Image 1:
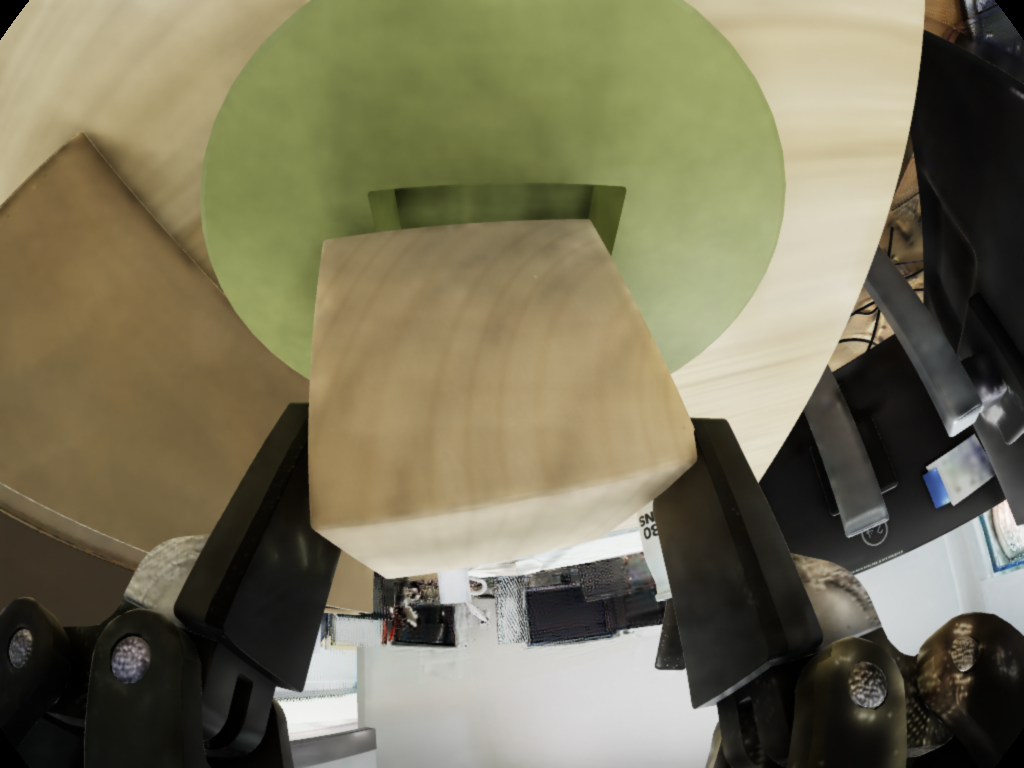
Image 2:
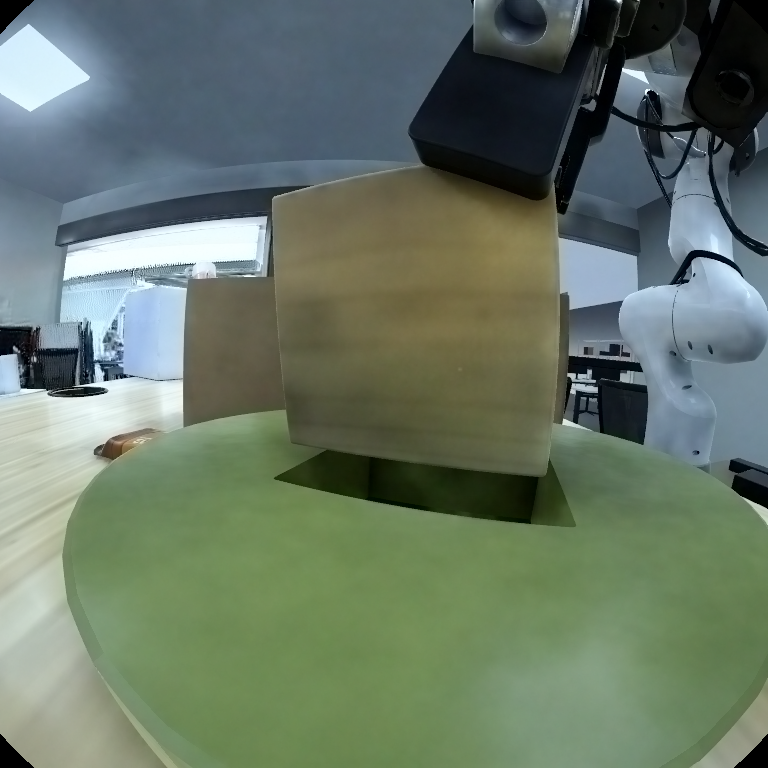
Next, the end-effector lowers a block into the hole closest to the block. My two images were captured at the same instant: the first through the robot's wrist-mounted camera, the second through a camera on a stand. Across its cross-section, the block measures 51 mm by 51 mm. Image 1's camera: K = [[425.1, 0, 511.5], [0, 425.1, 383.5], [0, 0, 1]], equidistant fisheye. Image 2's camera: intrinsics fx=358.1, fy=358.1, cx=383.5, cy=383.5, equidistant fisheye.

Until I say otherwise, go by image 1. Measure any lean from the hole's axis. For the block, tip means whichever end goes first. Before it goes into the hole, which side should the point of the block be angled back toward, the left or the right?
It should be angled back toward the right.

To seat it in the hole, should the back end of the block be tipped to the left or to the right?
left

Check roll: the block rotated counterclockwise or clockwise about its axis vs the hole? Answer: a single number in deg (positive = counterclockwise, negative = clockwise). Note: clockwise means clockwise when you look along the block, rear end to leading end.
-4

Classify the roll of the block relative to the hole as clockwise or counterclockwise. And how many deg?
Clockwise, 4°

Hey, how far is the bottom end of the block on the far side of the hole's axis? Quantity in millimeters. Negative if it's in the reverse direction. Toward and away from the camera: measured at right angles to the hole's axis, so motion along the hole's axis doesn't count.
2.9

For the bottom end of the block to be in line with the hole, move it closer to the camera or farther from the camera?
Closer

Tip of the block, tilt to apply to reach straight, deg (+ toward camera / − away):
-2°

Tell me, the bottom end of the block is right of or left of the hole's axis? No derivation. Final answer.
Left

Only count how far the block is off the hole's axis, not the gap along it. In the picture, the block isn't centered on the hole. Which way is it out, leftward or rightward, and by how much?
Leftward, 8.9 mm

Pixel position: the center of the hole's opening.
[497, 280]

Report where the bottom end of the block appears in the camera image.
[459, 313]

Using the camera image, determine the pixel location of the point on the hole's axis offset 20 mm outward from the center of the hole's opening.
[501, 346]

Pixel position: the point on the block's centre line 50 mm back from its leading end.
[506, 536]

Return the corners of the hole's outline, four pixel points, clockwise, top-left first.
[366, 191], [627, 186], [588, 346], [406, 352]

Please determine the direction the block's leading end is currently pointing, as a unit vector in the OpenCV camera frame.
[-0.22, -0.84, 0.50]

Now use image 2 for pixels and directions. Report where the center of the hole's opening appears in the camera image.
[440, 461]

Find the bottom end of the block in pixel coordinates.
[438, 418]

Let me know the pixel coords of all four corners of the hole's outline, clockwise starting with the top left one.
[271, 478], [371, 425], [543, 444], [577, 527]

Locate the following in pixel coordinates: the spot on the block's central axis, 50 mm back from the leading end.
[433, 206]

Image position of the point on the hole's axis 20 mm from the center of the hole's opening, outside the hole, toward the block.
[447, 371]

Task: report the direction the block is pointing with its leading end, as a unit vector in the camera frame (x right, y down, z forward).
[0.04, 0.97, 0.24]

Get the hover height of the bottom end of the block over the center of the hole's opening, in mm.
8.0 mm

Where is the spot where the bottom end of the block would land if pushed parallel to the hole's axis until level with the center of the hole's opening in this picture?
[435, 449]

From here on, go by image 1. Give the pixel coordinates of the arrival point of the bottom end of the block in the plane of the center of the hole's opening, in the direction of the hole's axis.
[460, 289]
